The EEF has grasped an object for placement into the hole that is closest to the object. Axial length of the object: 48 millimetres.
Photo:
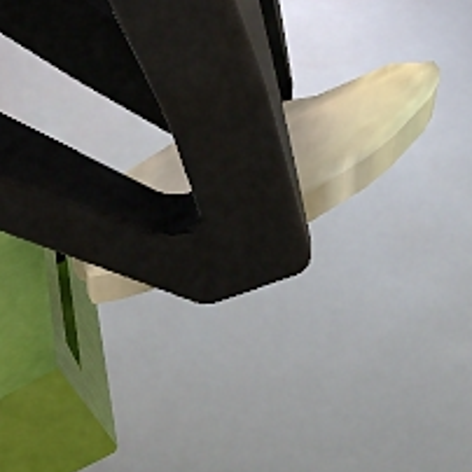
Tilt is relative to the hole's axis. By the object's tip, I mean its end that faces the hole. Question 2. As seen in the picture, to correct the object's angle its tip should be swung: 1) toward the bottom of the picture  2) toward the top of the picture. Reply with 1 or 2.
1

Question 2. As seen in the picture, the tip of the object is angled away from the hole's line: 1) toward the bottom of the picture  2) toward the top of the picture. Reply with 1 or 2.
2

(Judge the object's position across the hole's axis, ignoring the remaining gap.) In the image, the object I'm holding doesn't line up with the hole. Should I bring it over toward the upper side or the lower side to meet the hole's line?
lower

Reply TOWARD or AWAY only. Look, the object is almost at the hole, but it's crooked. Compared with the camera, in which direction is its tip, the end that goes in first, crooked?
AWAY

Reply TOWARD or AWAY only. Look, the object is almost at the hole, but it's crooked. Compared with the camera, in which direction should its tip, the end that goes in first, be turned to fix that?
TOWARD

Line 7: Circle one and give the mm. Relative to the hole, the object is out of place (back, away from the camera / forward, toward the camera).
Back, away from the camera, 4.2 mm

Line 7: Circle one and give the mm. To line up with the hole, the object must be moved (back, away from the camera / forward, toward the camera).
Forward, toward the camera, 4.2 mm

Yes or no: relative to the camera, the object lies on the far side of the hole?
Yes
